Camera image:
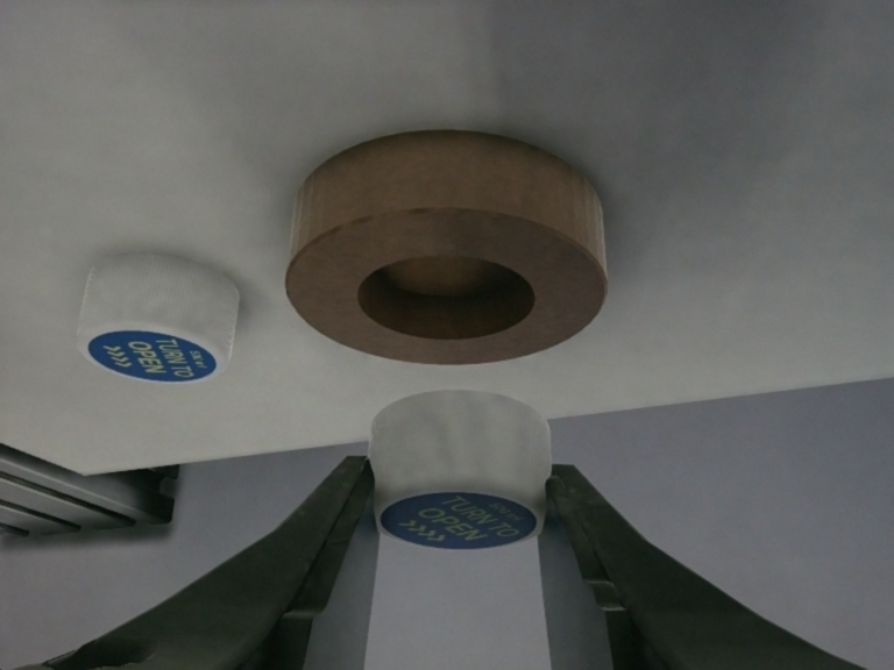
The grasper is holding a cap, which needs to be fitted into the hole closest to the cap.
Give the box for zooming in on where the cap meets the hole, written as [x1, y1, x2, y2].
[250, 200, 650, 600]
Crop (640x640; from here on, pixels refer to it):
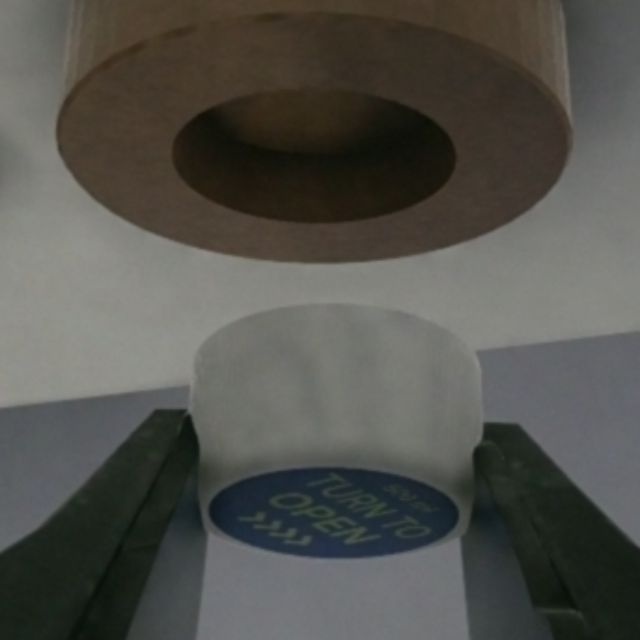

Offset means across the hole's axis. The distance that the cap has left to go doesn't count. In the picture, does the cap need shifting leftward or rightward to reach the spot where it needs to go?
It needs shifting leftward.

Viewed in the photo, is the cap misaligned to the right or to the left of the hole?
Right

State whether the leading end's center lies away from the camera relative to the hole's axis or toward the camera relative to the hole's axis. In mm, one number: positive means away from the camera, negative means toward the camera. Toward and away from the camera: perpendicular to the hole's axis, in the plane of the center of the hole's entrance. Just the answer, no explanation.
4

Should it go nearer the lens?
Yes

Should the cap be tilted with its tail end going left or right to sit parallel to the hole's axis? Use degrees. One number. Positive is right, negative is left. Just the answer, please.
0.4

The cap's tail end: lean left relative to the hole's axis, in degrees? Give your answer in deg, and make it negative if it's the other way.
0.4

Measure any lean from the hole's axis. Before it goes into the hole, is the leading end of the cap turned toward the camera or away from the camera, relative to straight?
away

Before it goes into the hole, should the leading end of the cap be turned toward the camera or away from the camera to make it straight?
toward

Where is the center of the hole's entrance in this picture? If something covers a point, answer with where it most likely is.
(313, 161)

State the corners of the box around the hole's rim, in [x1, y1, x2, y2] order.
[171, 88, 456, 222]

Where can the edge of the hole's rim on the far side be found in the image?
(314, 223)

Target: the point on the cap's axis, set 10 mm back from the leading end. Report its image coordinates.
(334, 460)

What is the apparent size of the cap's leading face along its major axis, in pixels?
288

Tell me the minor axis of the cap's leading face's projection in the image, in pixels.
129

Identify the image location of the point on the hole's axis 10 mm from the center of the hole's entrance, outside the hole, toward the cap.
(312, 244)

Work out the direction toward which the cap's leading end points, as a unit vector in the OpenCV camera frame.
[0.02, -0.84, 0.55]

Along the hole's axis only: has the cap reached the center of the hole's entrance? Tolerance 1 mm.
no

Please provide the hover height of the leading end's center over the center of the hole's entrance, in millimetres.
23

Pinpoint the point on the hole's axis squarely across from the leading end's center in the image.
(310, 357)

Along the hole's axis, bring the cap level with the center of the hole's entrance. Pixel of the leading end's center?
(338, 180)
